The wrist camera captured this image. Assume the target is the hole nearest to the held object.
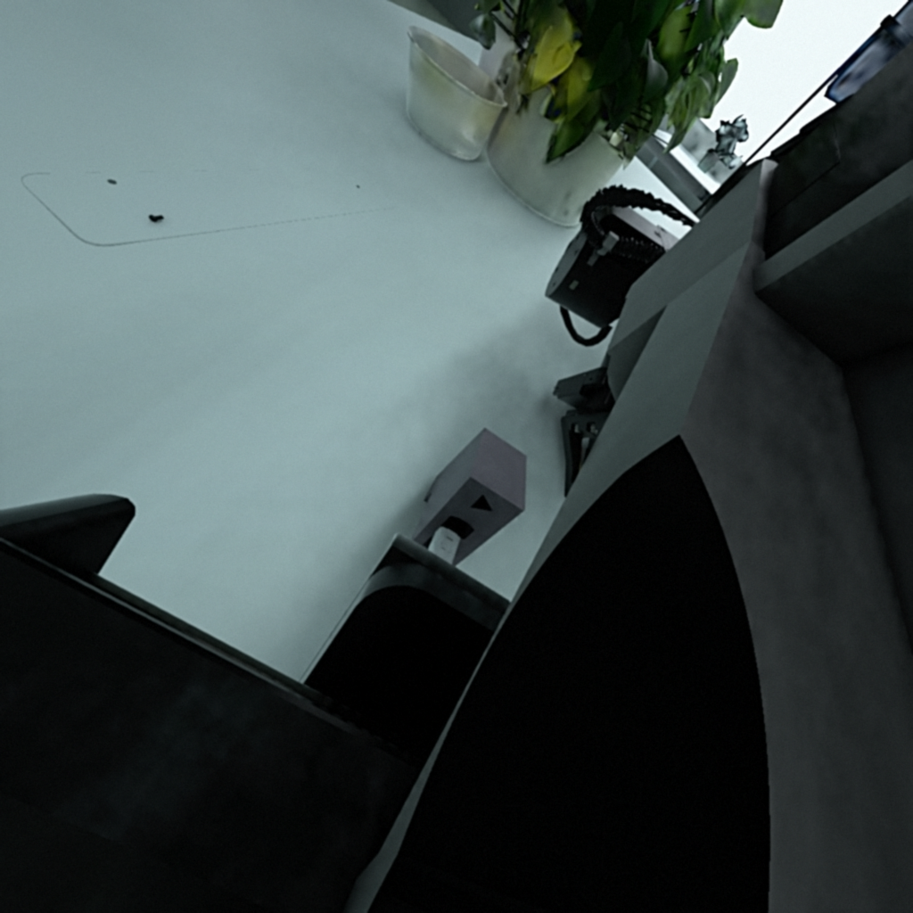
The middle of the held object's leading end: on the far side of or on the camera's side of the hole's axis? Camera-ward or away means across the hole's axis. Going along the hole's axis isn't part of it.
Far side

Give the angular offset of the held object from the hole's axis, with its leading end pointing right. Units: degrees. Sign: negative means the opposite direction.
3

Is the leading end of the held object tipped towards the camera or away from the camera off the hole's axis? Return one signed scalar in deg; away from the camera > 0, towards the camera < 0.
-4

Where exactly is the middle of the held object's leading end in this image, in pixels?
[448, 535]

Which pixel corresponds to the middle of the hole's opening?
[458, 527]

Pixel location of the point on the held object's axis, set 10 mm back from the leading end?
[441, 553]

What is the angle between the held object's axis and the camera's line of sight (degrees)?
56 degrees

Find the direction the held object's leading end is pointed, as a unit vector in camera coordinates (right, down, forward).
[0.29, -0.58, 0.76]

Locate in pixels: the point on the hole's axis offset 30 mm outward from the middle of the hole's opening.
[440, 587]

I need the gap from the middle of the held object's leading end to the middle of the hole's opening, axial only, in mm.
3.6 mm

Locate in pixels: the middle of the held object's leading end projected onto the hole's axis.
[456, 533]

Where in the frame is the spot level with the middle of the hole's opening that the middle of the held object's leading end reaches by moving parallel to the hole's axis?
[450, 529]

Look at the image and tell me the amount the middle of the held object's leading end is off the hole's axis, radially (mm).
4.4 mm
